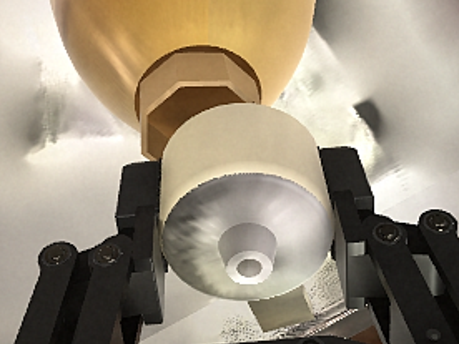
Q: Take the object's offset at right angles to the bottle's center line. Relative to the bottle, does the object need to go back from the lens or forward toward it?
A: Forward toward the lens, 3.6 mm.

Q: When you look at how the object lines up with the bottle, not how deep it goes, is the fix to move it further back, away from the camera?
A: No

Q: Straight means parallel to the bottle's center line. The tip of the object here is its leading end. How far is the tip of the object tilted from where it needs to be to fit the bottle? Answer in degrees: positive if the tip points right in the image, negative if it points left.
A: +4.8°

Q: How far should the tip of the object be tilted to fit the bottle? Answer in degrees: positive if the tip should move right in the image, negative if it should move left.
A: -4.8°

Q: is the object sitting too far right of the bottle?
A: yes

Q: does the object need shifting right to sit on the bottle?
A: no
